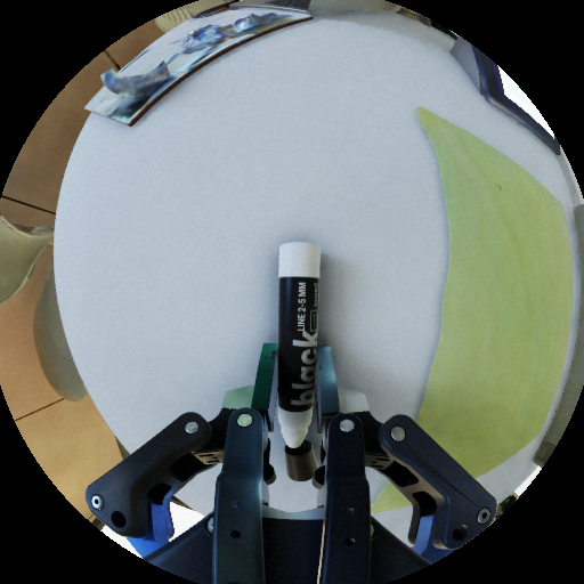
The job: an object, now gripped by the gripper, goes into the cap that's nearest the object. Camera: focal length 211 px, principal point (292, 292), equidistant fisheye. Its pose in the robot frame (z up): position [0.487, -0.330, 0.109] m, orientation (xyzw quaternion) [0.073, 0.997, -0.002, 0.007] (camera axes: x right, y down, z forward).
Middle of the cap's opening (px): (298, 447)
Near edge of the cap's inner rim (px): (299, 455)
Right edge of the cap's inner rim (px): (310, 445)
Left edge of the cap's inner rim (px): (285, 449)
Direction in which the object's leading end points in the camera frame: [-0.02, 1.00, -0.01]
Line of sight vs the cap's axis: 49°
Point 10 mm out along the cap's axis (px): (295, 434)
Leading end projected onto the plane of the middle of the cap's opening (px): (294, 447)
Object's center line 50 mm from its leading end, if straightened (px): (279, 366)
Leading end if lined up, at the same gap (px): (297, 443)
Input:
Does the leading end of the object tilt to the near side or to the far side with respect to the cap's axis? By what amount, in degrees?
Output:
Far side, 1°
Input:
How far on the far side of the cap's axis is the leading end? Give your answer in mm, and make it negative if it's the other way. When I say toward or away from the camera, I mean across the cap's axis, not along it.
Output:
0
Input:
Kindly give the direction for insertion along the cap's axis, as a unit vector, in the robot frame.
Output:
[0.00, 1.00, 0.01]
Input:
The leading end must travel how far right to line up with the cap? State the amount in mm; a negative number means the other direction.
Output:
2
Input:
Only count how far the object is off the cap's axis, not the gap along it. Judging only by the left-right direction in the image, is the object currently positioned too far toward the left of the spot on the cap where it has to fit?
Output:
Yes
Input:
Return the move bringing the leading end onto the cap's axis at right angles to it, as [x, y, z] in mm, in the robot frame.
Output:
[-1.9, 0.0, -0.3]
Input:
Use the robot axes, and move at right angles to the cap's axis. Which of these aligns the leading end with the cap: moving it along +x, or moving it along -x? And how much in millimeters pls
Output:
-x, 2 mm
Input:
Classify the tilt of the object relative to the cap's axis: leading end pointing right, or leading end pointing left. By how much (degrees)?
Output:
Left, 9°
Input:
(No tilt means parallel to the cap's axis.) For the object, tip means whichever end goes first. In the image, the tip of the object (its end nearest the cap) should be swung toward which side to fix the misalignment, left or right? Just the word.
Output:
right
